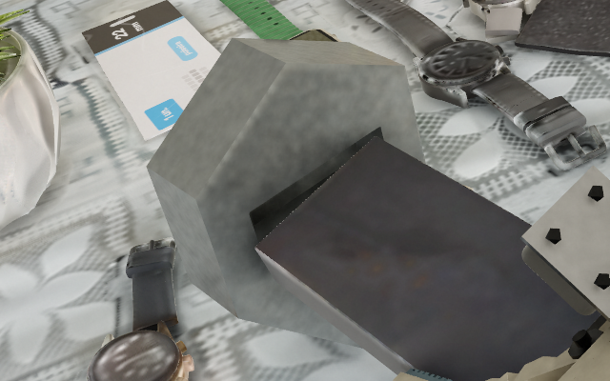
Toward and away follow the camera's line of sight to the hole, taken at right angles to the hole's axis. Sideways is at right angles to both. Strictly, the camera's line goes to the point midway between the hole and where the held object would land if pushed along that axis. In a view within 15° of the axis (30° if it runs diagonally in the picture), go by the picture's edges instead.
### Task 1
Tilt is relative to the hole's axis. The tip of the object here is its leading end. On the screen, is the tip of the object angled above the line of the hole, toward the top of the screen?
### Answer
Yes
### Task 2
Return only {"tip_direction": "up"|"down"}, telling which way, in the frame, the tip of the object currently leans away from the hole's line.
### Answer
{"tip_direction": "up"}
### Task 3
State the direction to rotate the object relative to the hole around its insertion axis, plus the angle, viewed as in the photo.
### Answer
clockwise, 12.6°
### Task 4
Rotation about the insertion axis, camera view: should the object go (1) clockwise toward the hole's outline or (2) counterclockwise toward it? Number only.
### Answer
1
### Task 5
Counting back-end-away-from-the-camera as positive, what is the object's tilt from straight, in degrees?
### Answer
3.9 degrees
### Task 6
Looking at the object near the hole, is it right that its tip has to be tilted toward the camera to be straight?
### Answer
No
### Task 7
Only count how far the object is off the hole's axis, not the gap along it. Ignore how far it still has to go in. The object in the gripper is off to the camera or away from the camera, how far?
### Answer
To the camera, 1.1 mm.
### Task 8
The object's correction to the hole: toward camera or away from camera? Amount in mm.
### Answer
Away from camera, 1.1 mm.
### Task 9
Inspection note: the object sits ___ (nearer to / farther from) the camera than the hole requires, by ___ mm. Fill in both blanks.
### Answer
Nearer to, 1.1 mm
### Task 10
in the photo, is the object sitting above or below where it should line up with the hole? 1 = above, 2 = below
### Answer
2
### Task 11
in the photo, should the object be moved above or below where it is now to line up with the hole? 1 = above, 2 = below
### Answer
1
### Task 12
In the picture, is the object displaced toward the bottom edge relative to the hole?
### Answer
Yes
